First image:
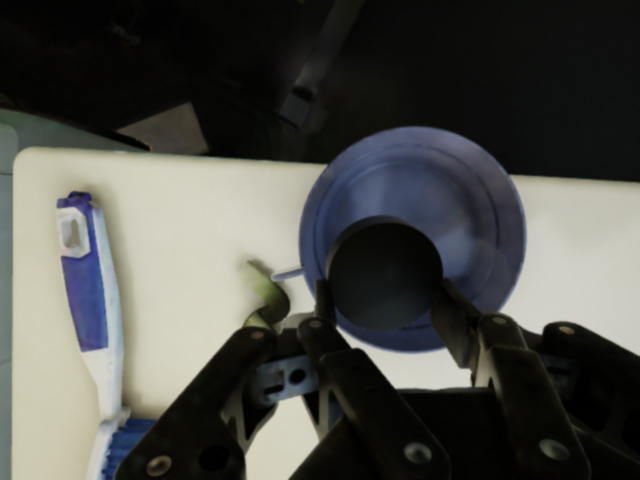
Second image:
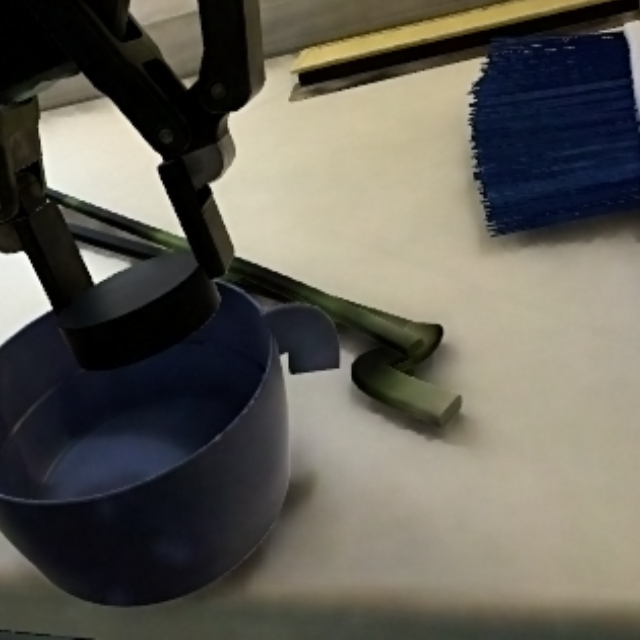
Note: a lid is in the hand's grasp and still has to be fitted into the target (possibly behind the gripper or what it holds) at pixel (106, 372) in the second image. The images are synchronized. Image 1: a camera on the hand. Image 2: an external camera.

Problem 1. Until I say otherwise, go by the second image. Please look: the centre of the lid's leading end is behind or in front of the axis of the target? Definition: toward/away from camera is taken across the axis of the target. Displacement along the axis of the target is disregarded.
Behind

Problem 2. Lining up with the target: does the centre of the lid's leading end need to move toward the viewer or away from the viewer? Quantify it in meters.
0.003 m toward

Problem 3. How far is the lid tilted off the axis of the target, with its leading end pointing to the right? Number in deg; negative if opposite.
4

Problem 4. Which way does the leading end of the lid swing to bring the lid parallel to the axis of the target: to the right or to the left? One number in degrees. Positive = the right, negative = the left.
-4

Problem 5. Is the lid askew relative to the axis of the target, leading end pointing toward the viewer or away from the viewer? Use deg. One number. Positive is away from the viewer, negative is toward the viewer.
-14

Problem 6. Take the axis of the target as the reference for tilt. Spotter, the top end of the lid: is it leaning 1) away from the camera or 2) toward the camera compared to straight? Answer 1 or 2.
1
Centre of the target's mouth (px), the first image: (409, 243)
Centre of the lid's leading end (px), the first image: (379, 267)
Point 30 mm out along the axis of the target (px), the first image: (417, 251)
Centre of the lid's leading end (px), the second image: (148, 328)
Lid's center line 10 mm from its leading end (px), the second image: (134, 300)
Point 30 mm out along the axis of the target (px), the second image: (72, 294)
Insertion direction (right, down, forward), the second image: [0.32, 0.82, 0.47]
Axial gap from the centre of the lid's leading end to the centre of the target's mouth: 0.007 m
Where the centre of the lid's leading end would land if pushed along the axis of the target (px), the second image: (154, 346)
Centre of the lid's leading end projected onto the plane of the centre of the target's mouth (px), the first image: (378, 264)

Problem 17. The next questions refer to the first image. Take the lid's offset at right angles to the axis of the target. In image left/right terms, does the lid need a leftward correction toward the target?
No

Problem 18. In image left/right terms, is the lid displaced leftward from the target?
Yes
